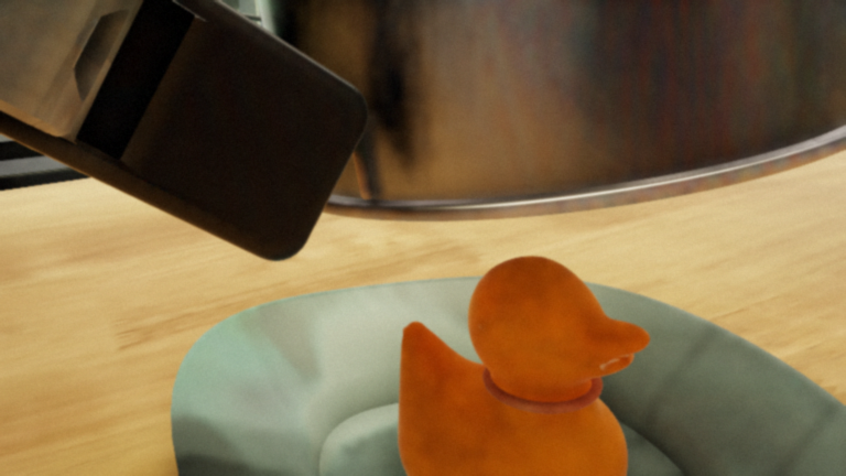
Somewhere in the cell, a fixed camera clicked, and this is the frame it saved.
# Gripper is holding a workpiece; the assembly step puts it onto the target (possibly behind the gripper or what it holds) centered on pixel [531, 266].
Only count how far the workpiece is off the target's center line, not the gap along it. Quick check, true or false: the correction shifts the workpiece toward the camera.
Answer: True
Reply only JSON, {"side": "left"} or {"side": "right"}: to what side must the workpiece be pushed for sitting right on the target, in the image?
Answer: {"side": "left"}
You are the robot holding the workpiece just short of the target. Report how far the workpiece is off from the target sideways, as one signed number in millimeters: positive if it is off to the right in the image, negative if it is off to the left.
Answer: +4.7 mm
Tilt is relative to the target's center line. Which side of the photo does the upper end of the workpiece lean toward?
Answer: The left.
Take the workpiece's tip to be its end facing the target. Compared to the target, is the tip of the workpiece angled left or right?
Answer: Right.
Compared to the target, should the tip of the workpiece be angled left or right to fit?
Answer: Left.
